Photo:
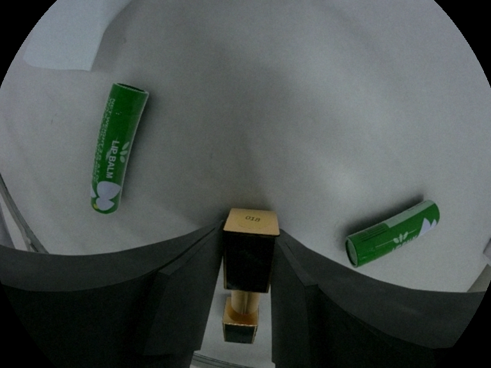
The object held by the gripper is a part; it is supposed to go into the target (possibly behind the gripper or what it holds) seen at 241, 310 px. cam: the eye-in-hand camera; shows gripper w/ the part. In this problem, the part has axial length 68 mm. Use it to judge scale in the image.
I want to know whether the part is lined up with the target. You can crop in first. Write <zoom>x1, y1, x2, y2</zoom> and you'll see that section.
<zoom>180, 238, 310, 368</zoom>
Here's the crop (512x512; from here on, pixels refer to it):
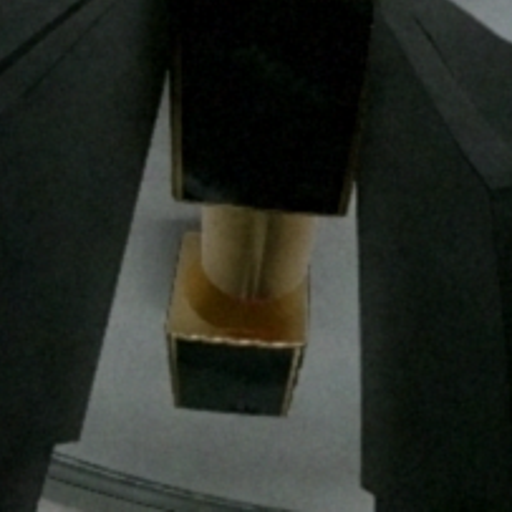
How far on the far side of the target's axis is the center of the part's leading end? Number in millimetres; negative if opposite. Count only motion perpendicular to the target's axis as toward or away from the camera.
-0.4
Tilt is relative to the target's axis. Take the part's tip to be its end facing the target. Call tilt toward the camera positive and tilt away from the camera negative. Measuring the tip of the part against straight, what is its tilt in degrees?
+2°
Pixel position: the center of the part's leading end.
(253, 275)
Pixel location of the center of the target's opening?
(241, 285)
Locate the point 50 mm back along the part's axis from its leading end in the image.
(275, 51)
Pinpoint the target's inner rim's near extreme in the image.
(236, 332)
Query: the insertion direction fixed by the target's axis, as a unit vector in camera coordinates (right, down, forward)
[-0.05, 0.95, 0.32]
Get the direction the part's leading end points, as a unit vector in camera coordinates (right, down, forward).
[-0.06, 0.96, 0.28]
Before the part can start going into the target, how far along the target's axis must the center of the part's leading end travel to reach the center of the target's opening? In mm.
4.5 mm
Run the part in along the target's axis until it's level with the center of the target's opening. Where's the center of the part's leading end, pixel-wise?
(252, 288)
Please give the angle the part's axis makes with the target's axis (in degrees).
2 degrees
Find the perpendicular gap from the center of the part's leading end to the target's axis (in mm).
2.0 mm
